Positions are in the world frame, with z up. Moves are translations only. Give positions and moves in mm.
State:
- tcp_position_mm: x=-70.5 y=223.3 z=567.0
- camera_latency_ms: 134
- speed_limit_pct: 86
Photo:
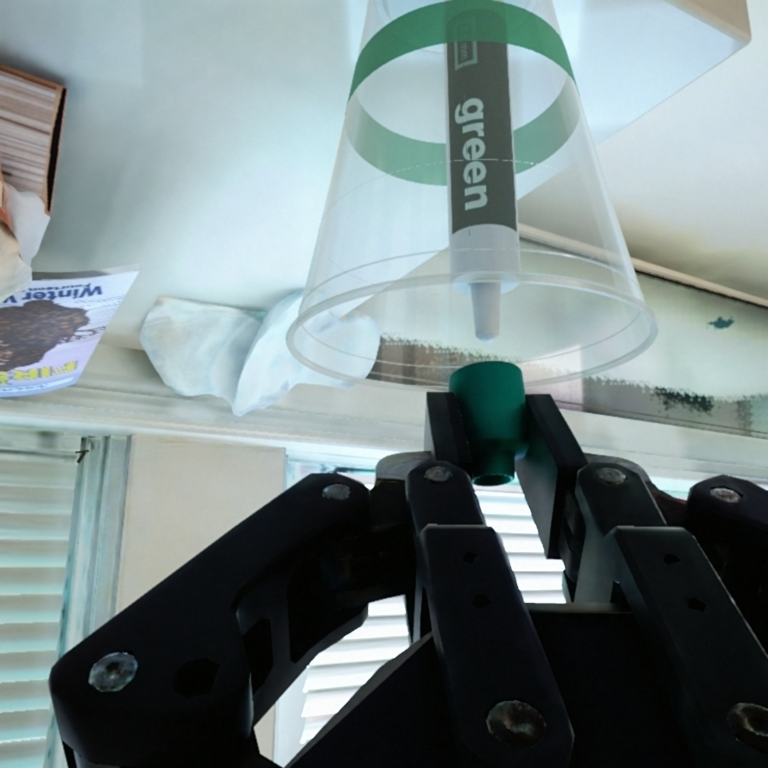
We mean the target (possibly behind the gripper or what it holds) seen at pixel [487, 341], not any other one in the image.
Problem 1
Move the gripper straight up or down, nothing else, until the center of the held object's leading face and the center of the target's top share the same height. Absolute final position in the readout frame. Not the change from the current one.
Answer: x=-70.5 y=223.3 z=558.6

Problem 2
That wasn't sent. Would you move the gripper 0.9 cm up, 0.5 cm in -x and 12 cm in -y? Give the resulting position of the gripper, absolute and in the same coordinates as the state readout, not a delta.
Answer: x=-75.5 y=103.3 z=576.0

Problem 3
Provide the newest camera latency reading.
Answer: 134 ms
